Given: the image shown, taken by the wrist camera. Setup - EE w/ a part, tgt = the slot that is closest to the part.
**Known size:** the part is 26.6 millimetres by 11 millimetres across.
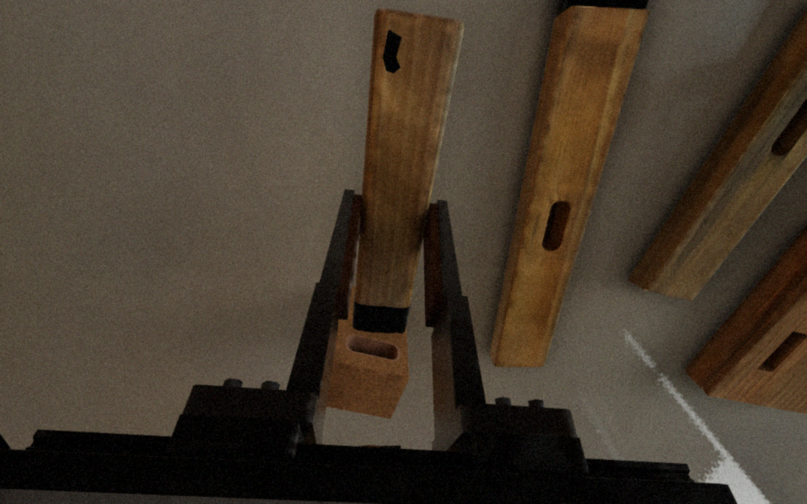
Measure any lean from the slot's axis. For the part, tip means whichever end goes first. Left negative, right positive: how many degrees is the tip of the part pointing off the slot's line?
9°
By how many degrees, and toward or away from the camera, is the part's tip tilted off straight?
10 degrees, away from the camera.
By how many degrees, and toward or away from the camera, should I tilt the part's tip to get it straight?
10 degrees, toward the camera.
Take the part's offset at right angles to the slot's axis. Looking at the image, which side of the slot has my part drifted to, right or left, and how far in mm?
Left, 1 mm
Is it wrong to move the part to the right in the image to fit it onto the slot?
No
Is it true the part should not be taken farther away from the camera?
No
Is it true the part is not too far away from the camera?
Yes
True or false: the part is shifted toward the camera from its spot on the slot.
True
